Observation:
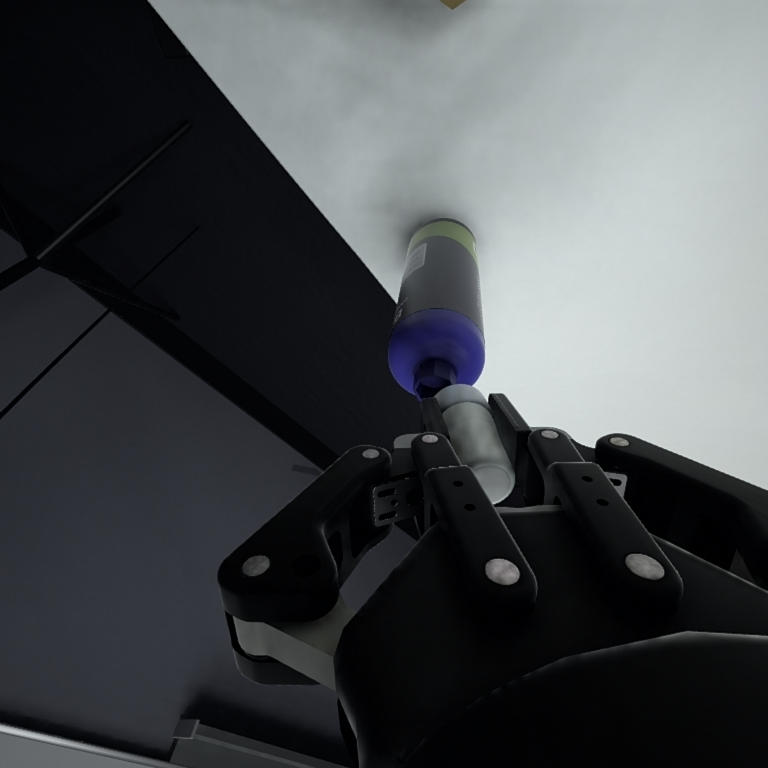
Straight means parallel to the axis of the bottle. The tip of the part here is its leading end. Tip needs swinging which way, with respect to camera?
Toward the camera.
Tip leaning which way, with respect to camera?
Away from the camera.
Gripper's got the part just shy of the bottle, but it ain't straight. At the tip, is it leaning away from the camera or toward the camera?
Away
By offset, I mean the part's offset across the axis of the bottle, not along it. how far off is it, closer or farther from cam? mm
closer, 3 mm
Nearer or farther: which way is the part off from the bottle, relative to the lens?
Nearer
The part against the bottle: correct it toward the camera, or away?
away
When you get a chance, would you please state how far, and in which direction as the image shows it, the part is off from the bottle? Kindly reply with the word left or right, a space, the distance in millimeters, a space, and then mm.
right 11 mm
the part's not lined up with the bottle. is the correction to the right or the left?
to the left
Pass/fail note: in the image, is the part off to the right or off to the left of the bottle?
Off to the right
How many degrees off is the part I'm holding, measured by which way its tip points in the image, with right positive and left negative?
-10°
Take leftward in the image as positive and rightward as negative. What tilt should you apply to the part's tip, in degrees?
-10°
